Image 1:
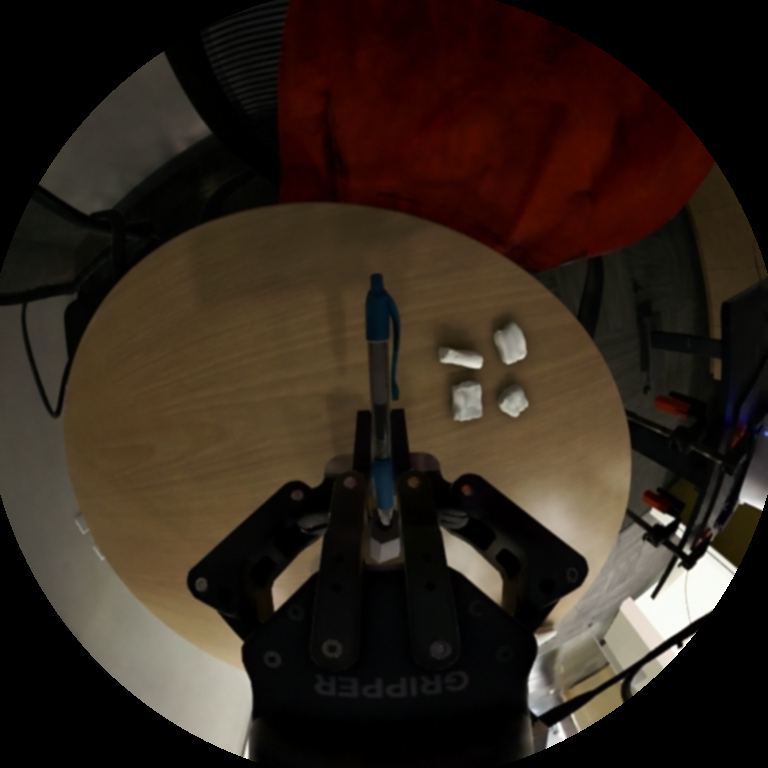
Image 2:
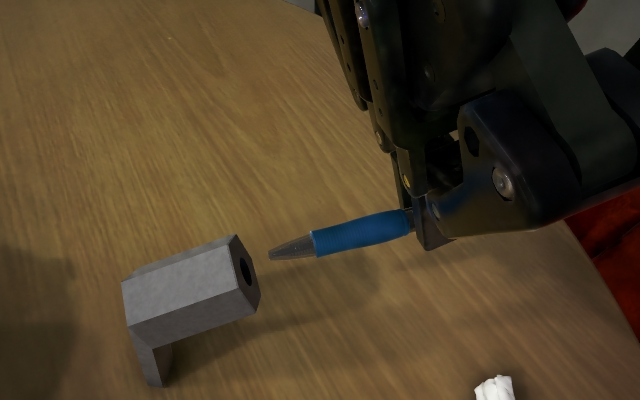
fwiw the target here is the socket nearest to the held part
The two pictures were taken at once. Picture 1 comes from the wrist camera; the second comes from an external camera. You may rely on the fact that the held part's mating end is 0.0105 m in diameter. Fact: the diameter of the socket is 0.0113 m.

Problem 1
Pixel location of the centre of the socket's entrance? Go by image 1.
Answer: [384, 523]
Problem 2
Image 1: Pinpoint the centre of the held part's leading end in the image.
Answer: [386, 523]
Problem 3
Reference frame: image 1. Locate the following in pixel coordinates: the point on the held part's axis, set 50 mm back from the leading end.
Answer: [383, 460]
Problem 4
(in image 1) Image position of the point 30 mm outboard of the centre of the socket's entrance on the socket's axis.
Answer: [387, 501]
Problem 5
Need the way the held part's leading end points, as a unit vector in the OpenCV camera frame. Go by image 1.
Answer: [0.03, 0.94, 0.35]
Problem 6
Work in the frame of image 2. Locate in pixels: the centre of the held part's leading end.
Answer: [268, 255]
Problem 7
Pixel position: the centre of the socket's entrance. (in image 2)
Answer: [245, 271]
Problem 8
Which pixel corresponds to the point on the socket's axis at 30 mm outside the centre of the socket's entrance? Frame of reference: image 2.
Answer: [321, 245]
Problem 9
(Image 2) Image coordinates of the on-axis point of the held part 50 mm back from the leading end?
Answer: [395, 224]
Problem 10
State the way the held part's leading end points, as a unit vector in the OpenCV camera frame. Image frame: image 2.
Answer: [-0.96, 0.22, -0.19]
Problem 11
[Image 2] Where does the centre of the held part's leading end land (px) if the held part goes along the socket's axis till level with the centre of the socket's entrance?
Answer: [240, 265]
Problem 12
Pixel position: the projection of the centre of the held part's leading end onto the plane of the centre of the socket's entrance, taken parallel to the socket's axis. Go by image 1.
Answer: [385, 530]
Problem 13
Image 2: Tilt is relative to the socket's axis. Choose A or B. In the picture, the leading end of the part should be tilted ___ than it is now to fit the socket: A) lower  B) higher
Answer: A
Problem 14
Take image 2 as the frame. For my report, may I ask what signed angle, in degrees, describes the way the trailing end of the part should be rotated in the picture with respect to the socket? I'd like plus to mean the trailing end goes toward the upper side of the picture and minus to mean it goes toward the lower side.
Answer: +6°
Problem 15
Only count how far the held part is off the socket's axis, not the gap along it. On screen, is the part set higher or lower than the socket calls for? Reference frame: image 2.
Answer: higher
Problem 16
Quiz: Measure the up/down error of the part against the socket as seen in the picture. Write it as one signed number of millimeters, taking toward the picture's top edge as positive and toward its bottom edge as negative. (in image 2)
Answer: +2.7 mm
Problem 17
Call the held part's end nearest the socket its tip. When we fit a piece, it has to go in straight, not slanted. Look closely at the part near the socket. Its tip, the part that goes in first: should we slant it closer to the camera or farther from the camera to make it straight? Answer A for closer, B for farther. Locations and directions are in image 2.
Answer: B
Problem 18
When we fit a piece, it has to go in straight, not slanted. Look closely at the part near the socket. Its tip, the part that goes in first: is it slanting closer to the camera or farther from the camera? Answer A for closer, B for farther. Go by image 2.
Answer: A
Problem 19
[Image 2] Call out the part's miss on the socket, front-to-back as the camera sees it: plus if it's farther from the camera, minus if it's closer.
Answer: -4.2 mm
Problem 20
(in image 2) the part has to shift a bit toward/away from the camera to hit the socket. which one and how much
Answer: away, 4.2 mm
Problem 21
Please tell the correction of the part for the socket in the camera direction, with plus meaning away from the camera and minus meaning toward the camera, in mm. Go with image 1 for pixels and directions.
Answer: +4.9 mm
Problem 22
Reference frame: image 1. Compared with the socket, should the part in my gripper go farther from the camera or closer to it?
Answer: It should go farther from the camera.
